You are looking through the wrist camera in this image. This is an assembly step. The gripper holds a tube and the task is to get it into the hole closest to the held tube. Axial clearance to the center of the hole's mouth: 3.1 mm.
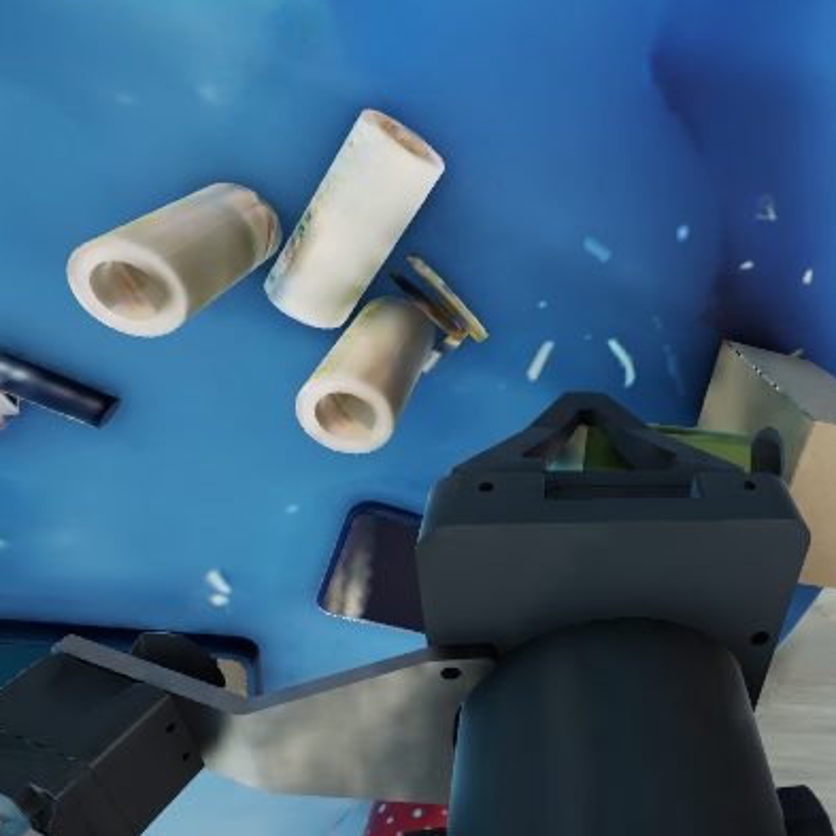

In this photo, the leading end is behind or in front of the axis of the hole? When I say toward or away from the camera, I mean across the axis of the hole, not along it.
behind
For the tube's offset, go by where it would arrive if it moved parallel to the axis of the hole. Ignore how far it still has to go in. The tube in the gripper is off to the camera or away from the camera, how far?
Away from the camera, 6.9 mm.
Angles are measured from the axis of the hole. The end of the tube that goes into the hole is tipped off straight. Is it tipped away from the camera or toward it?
toward
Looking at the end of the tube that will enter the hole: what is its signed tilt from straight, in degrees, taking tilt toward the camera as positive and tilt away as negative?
13°
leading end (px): (742, 473)
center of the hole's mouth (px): (760, 476)
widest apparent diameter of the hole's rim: 87 px
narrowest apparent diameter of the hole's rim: 36 px
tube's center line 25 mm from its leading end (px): (665, 465)
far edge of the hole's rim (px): (743, 473)
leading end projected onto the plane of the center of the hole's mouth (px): (751, 475)
